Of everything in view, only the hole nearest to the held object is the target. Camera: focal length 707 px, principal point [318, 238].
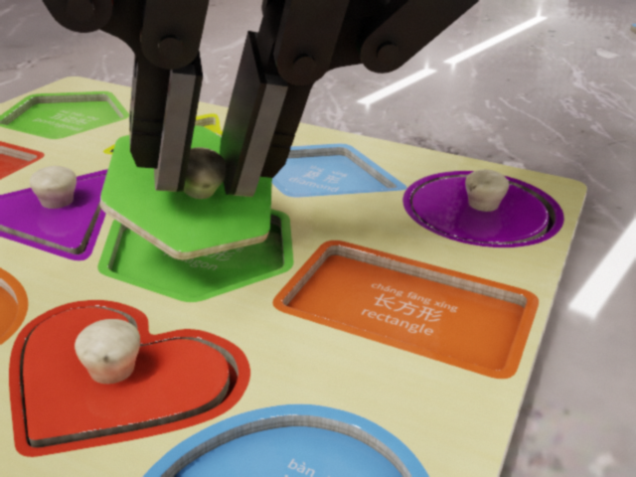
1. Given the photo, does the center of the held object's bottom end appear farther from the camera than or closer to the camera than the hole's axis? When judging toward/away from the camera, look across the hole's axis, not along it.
farther

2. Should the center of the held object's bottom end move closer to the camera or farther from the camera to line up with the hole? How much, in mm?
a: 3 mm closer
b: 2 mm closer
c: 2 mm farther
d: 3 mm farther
a
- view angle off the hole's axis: 59 degrees

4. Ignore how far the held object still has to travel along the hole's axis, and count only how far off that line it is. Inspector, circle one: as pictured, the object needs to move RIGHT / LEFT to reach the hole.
Right
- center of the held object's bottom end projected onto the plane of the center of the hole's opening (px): [193, 235]
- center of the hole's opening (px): [199, 240]
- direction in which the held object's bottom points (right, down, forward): [-0.28, 0.65, 0.71]
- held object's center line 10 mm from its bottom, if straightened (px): [188, 159]
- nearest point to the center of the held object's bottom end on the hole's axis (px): [196, 197]

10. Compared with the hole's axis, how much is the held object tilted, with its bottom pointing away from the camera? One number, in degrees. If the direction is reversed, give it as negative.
18

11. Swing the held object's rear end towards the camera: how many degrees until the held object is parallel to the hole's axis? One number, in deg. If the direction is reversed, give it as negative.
-18
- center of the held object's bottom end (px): [190, 192]
